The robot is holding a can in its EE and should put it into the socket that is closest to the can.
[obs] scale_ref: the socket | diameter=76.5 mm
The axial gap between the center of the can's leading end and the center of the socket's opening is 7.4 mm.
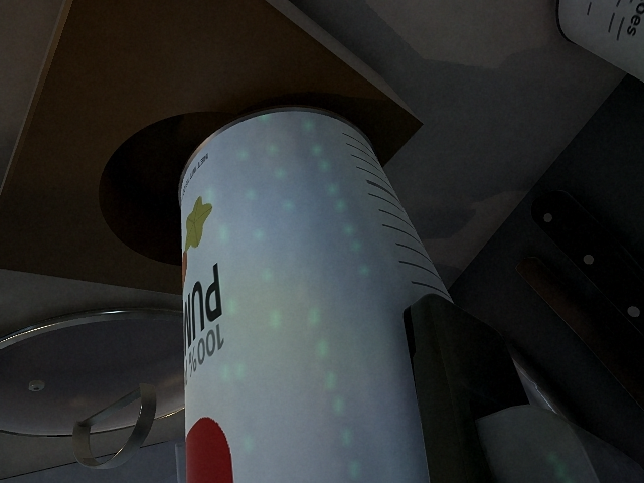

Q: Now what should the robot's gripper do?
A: Swing the can's back end 5° right, pivoting on its leading end. Shift the can 26.8 mm left and 1.1 mm away from the camera. Then slide it straight in.
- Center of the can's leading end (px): (283, 193)
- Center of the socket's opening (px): (212, 202)
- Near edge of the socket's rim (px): (176, 115)
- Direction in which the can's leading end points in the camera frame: [-0.24, -0.75, 0.62]
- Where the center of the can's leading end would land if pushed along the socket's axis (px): (278, 181)
